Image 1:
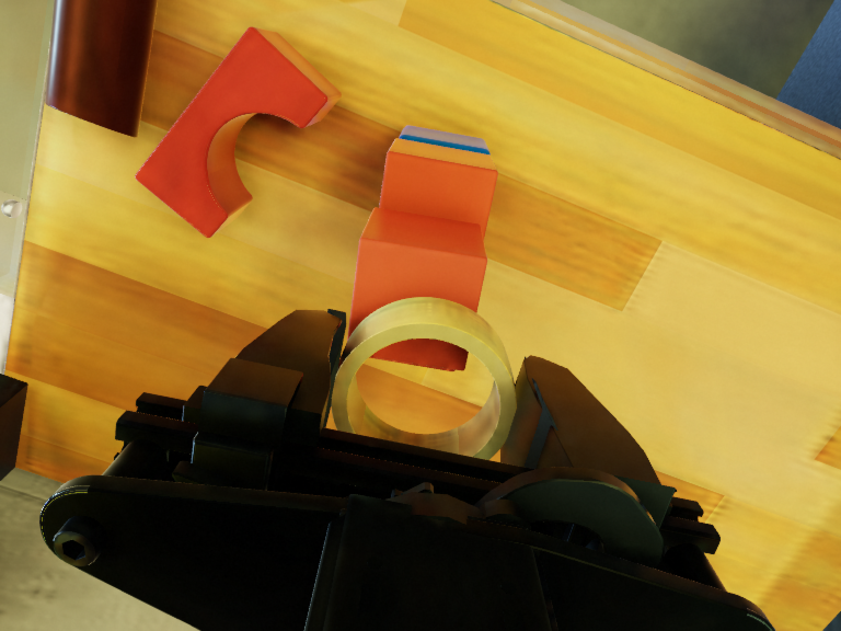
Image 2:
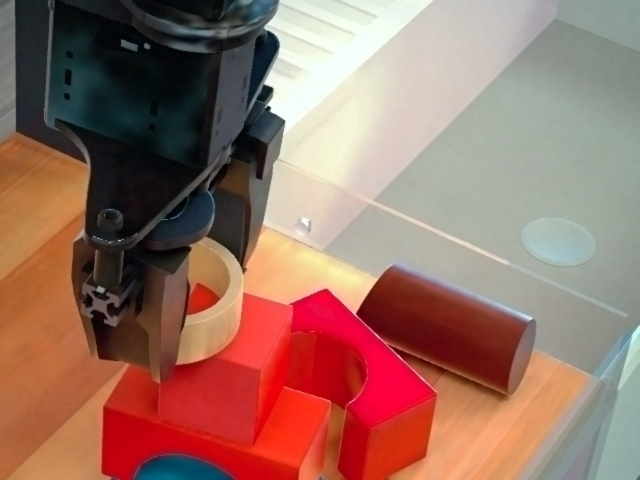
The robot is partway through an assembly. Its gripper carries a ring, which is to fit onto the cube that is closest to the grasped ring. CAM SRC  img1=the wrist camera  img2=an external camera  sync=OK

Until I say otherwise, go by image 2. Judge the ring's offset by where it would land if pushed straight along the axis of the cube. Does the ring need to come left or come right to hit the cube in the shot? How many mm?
Right, 17.2 mm
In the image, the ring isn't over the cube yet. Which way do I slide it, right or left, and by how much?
Right, 17.2 mm
